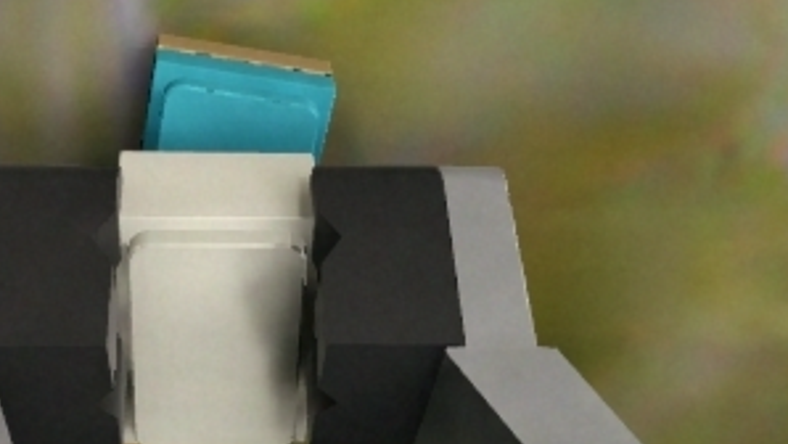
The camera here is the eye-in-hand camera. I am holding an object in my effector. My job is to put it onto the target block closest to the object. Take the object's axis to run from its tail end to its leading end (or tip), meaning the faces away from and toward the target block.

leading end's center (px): (215, 267)
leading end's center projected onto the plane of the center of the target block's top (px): (215, 245)
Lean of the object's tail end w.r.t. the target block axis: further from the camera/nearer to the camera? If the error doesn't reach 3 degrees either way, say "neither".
further
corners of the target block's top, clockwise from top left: (164, 81), (325, 107), (261, 385), (118, 367)
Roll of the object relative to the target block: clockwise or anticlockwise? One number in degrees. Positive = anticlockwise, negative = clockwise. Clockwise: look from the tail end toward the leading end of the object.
9
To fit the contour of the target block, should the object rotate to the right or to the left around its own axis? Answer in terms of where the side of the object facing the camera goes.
right
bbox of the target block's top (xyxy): [118, 81, 325, 385]
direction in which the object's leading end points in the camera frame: [-0.05, -0.56, 0.82]
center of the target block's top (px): (216, 244)
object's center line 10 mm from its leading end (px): (215, 342)
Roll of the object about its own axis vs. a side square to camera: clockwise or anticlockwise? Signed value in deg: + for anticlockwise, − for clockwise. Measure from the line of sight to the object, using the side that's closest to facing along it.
-1
